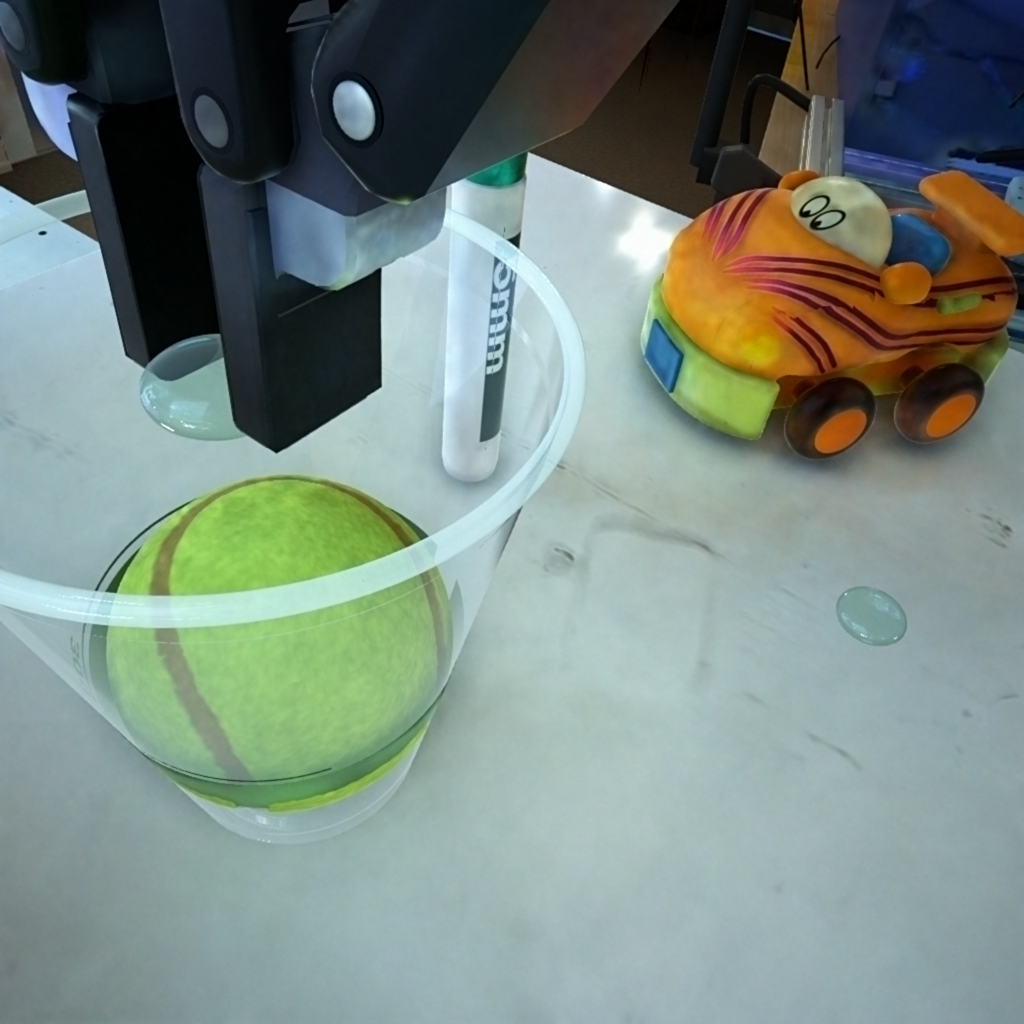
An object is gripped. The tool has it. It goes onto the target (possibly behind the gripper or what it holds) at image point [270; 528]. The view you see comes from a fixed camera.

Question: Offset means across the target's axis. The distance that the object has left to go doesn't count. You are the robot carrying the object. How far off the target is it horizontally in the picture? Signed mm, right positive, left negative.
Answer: -4 mm

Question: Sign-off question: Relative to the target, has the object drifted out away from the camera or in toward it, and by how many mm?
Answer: In toward the camera, 1 mm

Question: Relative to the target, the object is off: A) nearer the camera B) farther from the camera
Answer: A

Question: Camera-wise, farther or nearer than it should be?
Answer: Nearer
